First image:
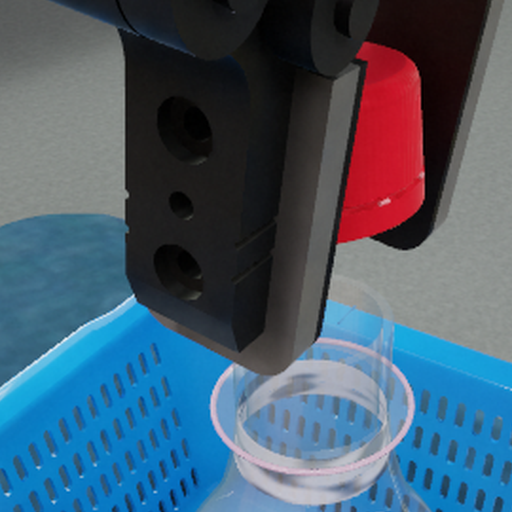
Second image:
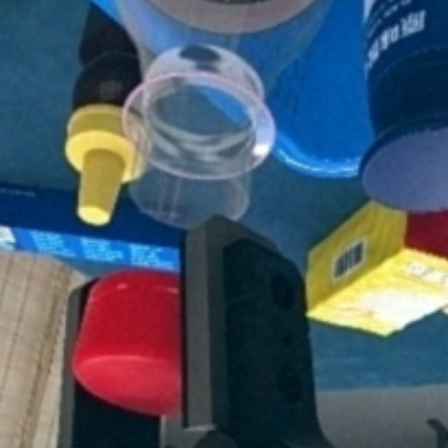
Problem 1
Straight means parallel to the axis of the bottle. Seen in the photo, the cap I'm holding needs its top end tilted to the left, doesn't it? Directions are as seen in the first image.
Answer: No

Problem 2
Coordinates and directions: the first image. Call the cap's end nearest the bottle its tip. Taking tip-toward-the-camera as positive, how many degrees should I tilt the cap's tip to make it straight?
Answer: -8 degrees

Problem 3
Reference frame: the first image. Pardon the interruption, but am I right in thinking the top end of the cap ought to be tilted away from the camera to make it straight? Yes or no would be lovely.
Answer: No

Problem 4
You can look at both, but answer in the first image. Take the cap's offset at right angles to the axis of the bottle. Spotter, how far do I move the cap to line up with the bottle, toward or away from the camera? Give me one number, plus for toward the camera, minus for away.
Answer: -6.4 mm

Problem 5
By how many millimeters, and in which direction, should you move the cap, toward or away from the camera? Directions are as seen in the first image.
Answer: 6.4 mm away from the camera

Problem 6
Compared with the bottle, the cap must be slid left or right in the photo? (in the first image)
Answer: Right

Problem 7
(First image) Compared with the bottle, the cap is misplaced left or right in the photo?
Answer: Left

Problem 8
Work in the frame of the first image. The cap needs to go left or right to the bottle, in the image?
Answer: Right
